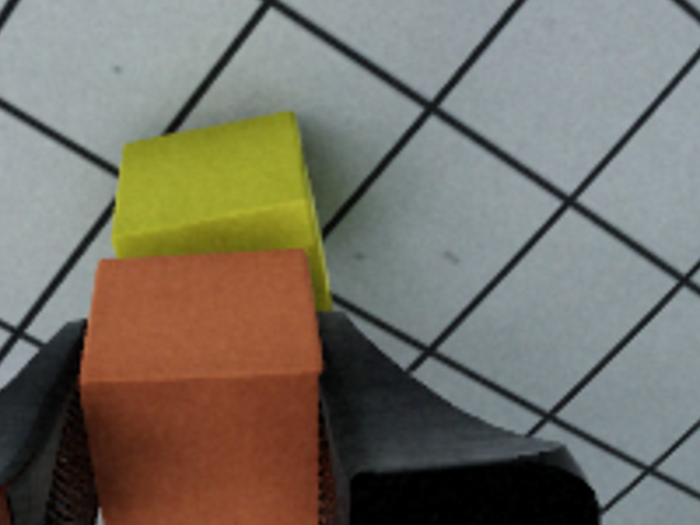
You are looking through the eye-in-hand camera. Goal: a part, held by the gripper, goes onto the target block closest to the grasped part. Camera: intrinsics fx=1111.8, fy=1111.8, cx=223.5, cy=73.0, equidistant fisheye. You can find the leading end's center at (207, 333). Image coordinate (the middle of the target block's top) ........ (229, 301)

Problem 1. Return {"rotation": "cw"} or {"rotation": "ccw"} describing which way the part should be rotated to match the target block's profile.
{"rotation": "ccw"}
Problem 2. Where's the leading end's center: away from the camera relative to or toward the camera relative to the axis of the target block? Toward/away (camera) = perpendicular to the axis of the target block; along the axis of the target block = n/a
away
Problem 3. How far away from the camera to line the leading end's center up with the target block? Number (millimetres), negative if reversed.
-3.5
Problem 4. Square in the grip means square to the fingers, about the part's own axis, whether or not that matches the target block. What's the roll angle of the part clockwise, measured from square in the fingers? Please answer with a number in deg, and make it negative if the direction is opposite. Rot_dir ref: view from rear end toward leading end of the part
0
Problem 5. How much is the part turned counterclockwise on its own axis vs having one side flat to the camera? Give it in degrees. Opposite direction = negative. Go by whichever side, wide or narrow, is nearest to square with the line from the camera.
4
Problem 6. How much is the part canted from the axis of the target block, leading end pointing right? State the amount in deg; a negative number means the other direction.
0
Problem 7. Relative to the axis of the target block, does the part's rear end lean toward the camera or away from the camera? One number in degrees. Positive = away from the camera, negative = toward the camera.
-2
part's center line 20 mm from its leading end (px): (208, 408)
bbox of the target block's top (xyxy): [108, 199, 342, 390]
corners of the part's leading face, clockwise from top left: (96, 256), (306, 245), (310, 402), (118, 411)
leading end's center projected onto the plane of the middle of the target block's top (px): (207, 317)
